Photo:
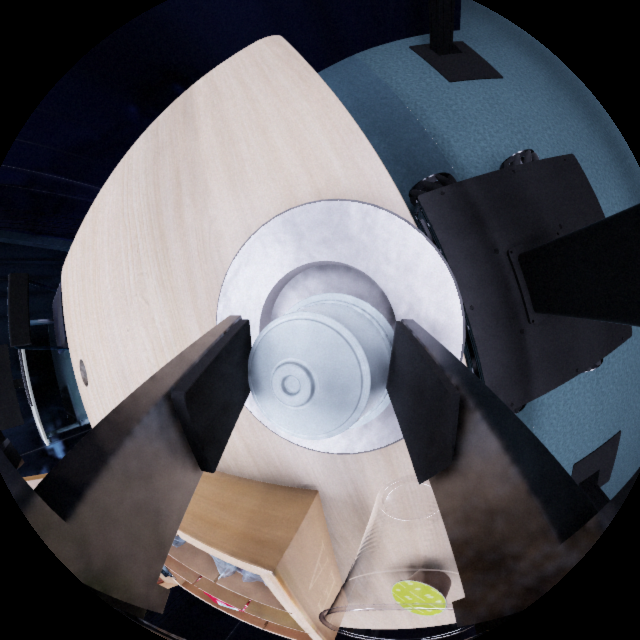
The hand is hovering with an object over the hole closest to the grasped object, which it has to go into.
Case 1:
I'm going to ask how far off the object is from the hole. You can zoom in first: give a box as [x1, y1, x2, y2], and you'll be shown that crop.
[150, 150, 520, 520]
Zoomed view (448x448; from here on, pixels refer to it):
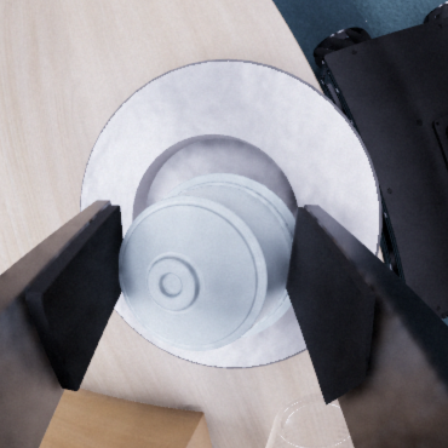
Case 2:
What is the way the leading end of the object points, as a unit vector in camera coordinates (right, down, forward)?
[0.32, 0.01, 0.95]
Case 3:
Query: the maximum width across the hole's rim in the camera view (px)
174 px
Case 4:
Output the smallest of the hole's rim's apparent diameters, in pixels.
165 px
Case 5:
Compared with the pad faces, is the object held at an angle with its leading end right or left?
Right
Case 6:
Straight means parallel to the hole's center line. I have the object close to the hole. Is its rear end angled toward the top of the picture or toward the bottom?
Top
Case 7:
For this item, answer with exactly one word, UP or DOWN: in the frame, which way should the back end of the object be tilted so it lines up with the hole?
DOWN
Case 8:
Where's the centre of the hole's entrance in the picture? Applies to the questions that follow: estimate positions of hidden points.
(208, 223)
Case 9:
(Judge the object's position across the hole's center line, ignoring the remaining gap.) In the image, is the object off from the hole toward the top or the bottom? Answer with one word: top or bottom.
bottom
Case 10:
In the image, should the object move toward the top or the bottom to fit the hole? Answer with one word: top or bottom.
top
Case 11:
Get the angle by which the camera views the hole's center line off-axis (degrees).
19.3 degrees
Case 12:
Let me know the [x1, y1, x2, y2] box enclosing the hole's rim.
[132, 134, 299, 306]
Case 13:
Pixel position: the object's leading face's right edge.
(305, 264)
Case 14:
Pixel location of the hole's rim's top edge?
(208, 134)
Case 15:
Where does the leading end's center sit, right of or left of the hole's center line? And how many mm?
Right, 4.9 mm
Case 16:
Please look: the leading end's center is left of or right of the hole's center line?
Right
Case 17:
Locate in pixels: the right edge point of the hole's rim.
(299, 227)
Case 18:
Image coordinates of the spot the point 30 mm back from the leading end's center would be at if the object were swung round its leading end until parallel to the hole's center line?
(182, 290)
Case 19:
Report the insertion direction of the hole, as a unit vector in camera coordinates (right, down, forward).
[0.31, -0.08, 0.95]
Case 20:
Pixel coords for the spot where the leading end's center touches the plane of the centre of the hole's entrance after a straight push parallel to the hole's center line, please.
(222, 255)
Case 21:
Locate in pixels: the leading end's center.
(218, 258)
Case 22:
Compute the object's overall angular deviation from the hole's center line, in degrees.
5.2 degrees
